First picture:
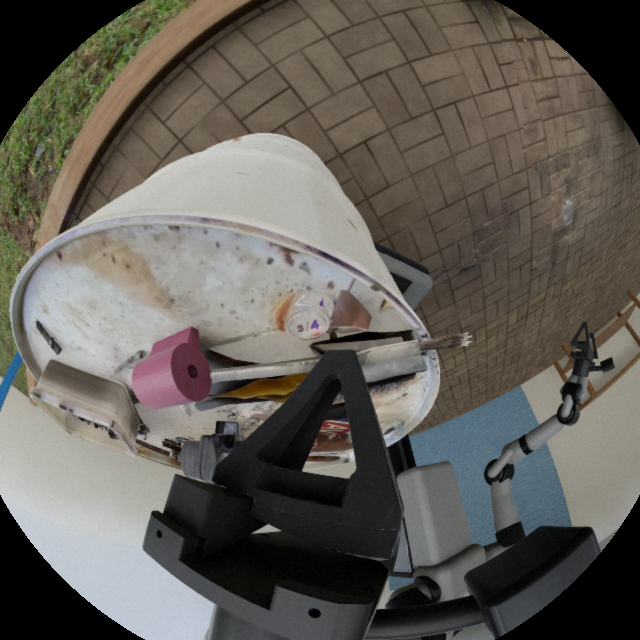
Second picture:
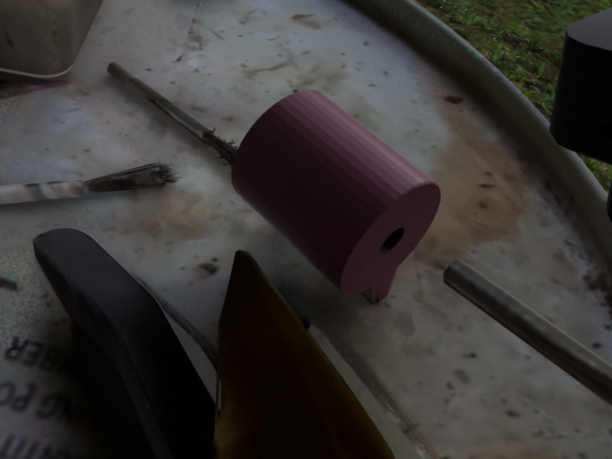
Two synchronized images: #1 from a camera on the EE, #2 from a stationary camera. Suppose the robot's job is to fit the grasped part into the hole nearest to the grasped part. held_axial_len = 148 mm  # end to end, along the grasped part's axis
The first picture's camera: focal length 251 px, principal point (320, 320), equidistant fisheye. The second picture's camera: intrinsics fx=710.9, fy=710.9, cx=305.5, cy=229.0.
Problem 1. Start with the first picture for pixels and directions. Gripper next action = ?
Tilt the grasped part's rear end 9° up in the image and 3° farther from the camera, pivoting on its leading end. Move the grasped part 6.3 mm up in the image and 4.4 mm farther from the camera. Then guide it straight in.
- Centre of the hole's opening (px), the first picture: (192, 371)
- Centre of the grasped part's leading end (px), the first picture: (212, 375)
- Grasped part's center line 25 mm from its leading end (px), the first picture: (245, 372)
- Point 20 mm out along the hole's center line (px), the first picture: (214, 364)
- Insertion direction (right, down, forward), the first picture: [-0.93, 0.32, 0.19]
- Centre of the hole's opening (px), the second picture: (392, 241)
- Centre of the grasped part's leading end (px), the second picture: (449, 269)
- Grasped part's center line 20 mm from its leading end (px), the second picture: (509, 314)
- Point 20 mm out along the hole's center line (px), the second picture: (444, 286)
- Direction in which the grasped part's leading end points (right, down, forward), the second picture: [-0.63, -0.54, 0.56]
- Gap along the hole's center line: 19.5 mm
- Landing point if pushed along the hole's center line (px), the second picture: (396, 224)
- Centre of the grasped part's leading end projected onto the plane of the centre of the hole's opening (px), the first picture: (191, 381)
